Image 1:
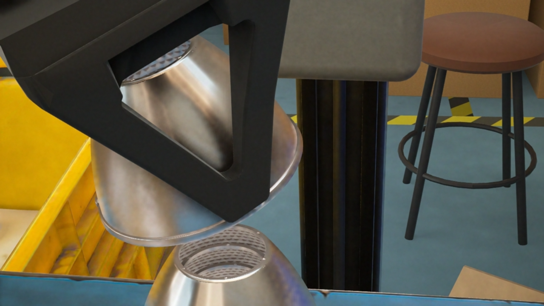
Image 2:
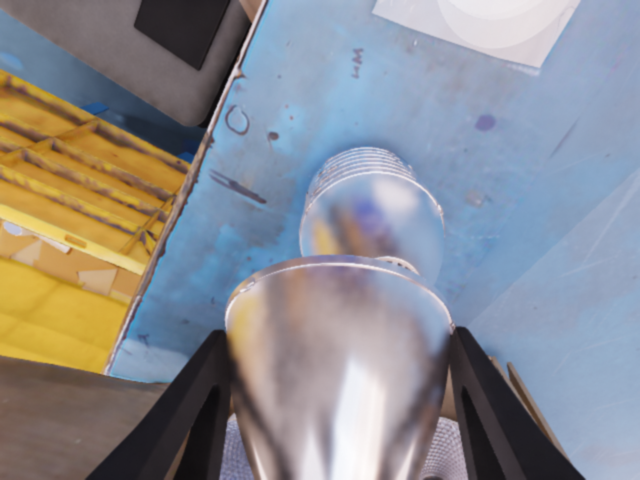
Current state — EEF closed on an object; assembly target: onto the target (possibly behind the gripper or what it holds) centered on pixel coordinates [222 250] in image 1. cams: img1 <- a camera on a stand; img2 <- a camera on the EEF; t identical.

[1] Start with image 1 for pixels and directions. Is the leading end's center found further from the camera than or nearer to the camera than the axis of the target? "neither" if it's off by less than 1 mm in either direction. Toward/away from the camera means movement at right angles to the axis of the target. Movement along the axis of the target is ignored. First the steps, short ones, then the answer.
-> Image 1: leading end at [200, 171], target at [222, 250]
Image 2: leading end at [336, 330], target at [381, 293]
Let g be the gap along the axis, d the offset away from image 1's camera, and s the offset to the right in image 1
s ≈ -4.6 mm
In image 1 it looks 26.5 mm out along the axis: 0.81 g + 0.58 d + 0.01 s = 26.5
In image 2 it looks -16.6 mm across the axis (right is positive): -0.86 d + 0.5 s = -16.6
Solving: g = 20.9 mm, d = 16.6 mm
Final answer: further
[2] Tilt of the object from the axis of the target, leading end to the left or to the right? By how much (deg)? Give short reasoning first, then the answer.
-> Leading end at [200, 171]
30 mm back along its center line: [165, 96]
If it were straight, that would be at [191, 88]
The difference has a component of 26.8 px to the left
At about 3.24 px/mm, that's 26.8 / 3.24 = 8.3 mm
Its rear end leans asin(8.3 / 30) = 16° that way, so its leading end points to the right
Final answer: right, 16°
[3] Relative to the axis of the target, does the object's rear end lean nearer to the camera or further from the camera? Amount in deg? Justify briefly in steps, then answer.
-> If it were straight, the object would be seen about 61° from end-on
It's seen about 58° from end-on
Its rear end leans 61 - 58 = 3° nearer to the camera, so its leading end points further from the camera
Final answer: nearer, 3°
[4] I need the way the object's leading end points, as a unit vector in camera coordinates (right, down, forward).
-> [0.31, 0.79, 0.54]
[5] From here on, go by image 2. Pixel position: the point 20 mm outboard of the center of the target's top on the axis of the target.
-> [389, 330]
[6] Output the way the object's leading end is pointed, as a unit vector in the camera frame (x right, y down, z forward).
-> [0.05, -0.69, 0.72]
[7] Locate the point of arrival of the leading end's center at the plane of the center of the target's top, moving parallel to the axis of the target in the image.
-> [336, 292]
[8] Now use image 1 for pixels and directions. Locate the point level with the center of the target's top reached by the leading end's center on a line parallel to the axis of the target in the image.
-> [205, 223]
